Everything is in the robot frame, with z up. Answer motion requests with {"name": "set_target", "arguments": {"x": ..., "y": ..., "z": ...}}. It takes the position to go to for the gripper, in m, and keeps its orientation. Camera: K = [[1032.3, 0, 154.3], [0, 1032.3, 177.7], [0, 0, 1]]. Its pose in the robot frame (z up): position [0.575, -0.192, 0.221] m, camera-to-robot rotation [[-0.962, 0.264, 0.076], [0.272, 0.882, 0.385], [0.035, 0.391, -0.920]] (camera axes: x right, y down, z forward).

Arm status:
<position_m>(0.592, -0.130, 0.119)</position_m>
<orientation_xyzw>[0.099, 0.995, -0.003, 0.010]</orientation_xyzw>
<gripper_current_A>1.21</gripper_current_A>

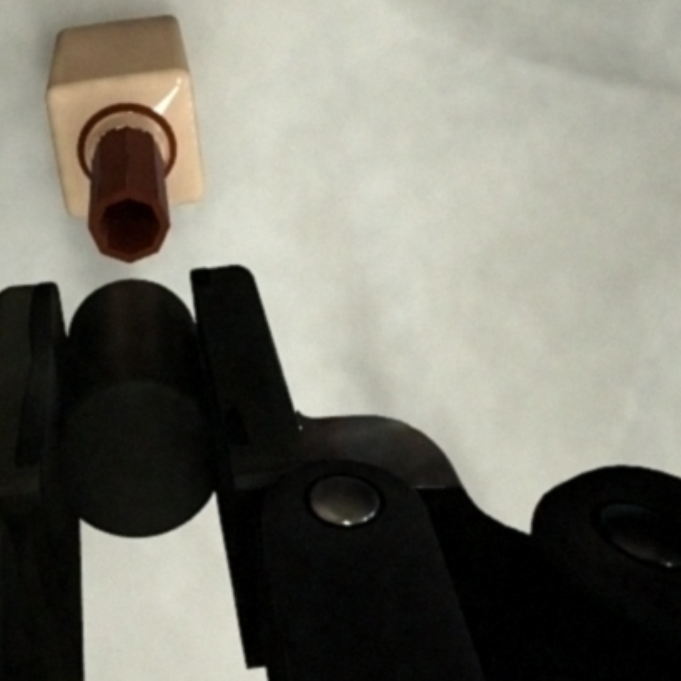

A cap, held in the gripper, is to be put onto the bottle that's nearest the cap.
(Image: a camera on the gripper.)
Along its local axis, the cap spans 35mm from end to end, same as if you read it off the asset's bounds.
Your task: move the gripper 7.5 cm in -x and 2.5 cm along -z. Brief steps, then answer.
Now at (0.592, -0.130, 0.119)
Move by (-0.075, 0.000, -0.025)
x: 0.592 - 0.075 = 0.517
y: -0.130 + 0.000 = -0.130
z: 0.119 - 0.025 = 0.094
Answer: {"name": "set_target", "arguments": {"x": 0.517, "y": -0.130, "z": 0.094}}
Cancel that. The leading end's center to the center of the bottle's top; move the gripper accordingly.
{"name": "set_target", "arguments": {"x": 0.591, "y": -0.132, "z": 0.090}}
